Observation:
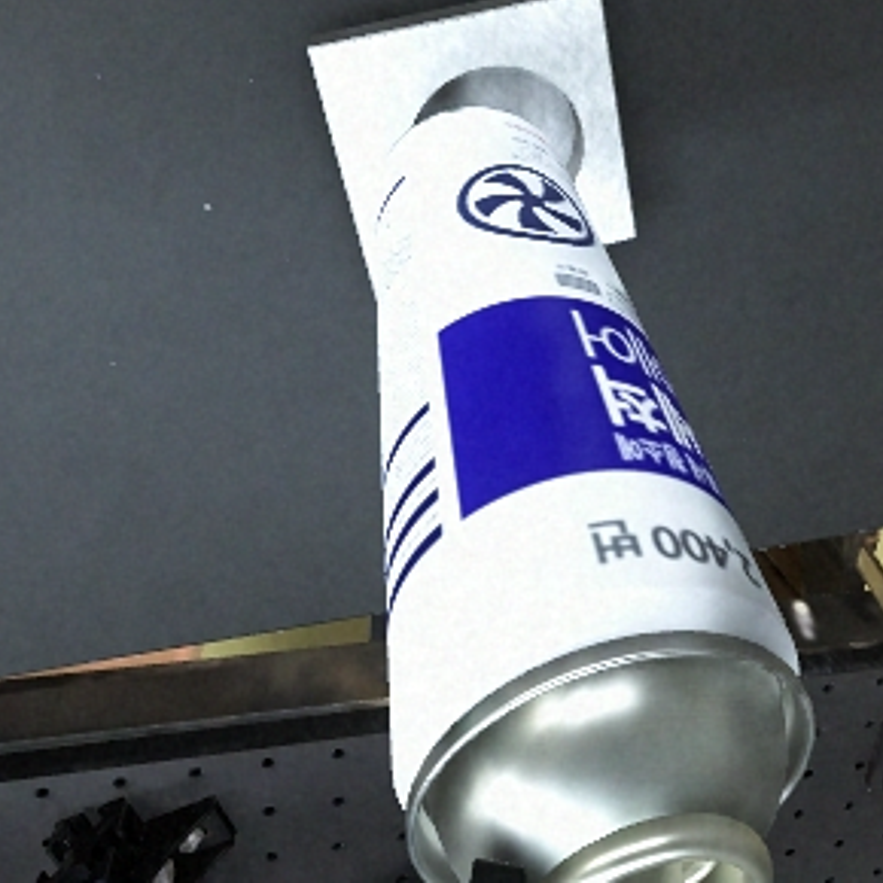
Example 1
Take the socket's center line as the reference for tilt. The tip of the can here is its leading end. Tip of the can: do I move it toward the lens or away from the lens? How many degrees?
Away from the lens, 6°
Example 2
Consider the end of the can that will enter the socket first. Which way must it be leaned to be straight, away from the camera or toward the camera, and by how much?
Away from the camera, 6°
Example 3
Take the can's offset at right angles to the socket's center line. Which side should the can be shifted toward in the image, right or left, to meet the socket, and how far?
Right, 12.4 mm
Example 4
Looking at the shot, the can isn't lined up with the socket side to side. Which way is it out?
Left
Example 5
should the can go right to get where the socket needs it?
yes
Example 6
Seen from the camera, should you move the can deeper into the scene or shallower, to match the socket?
Deeper
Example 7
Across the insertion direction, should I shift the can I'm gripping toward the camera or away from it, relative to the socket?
I should shift it away from the camera.
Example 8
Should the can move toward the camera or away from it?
away
